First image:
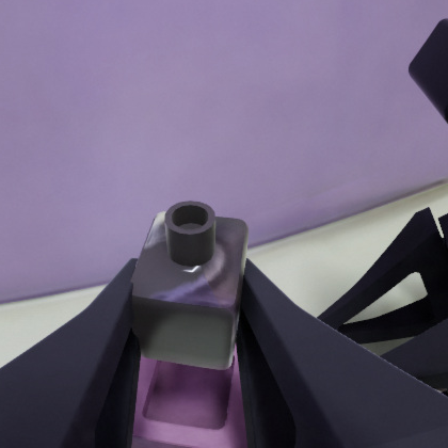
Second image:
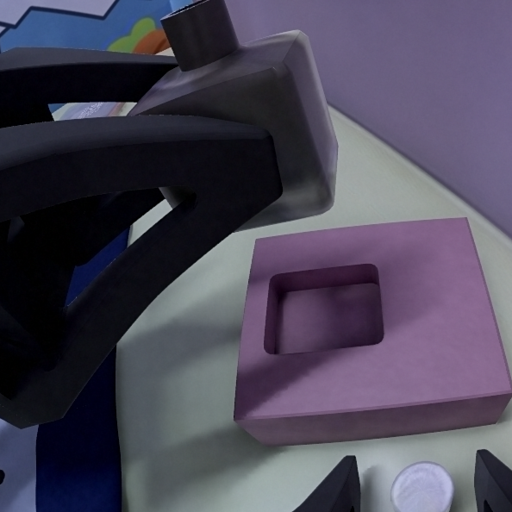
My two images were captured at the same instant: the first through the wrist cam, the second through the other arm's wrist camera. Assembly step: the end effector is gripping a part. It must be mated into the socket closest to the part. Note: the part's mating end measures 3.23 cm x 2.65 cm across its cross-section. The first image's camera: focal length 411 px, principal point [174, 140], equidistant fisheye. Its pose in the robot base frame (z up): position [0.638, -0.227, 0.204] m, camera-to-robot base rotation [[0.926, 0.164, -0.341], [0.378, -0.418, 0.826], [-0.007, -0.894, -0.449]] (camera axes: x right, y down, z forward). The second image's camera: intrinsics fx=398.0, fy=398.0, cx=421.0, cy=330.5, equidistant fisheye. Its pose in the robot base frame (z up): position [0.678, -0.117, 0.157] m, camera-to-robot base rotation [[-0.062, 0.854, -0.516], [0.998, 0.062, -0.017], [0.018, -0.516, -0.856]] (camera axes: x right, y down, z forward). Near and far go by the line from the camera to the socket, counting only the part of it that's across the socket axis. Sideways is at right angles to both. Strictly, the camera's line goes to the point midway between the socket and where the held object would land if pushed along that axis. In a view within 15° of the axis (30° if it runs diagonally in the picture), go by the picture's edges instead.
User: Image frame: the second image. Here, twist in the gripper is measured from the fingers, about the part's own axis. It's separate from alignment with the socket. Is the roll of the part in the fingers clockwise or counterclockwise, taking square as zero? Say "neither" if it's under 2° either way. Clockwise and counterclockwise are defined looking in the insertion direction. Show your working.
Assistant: Across its leading end, its midline runs from [205, 204] to [337, 176]
Square in the fingers, that would run from [203, 214] to [336, 167]
So it's rolled about 12° clockwise
Answer: clockwise
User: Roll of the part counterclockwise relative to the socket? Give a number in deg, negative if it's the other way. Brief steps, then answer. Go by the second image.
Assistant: Across its leading end, its midline runs from [205, 204] to [337, 176]
Matched to the socket, that would run from [204, 205] to [337, 175]
So it's rolled about 1° clockwise
Answer: -1
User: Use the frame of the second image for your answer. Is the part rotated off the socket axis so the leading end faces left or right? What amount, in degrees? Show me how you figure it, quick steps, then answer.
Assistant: Leading end at [267, 189]
30 mm back along its center line: [219, 68]
If it were straight, that would be at [231, 64]
The difference has a component of 12.9 px left
At about 5.67 px/mm, that's 12.9 / 5.67 = 2.3 mm
Its upper end leans asin(2.3 / 30) = 4° that way, so its leading end points right
Answer: 4° right
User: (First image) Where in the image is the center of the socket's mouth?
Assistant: [191, 384]
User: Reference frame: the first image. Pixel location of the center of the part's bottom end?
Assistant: [193, 321]
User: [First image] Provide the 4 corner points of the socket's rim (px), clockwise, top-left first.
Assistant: [162, 342], [235, 352], [225, 431], [140, 417]
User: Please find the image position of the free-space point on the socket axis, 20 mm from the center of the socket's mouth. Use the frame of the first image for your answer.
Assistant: [192, 357]
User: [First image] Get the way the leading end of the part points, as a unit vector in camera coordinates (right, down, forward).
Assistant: [0.01, 0.86, 0.52]
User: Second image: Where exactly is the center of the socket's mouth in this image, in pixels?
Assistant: [322, 306]
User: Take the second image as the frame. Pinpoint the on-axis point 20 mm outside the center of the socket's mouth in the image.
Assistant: [308, 263]
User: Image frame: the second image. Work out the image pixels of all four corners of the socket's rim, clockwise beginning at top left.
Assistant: [270, 274], [377, 262], [385, 344], [262, 356]
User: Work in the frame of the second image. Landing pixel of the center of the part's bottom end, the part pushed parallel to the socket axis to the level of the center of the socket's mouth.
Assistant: [309, 309]
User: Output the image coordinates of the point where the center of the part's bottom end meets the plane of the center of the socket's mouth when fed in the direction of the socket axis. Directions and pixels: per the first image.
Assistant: [190, 393]
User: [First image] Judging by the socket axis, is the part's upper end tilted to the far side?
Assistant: no
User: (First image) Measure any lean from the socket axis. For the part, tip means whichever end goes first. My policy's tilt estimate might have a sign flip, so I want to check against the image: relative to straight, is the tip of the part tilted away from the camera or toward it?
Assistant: The tip is tilted away from the camera.
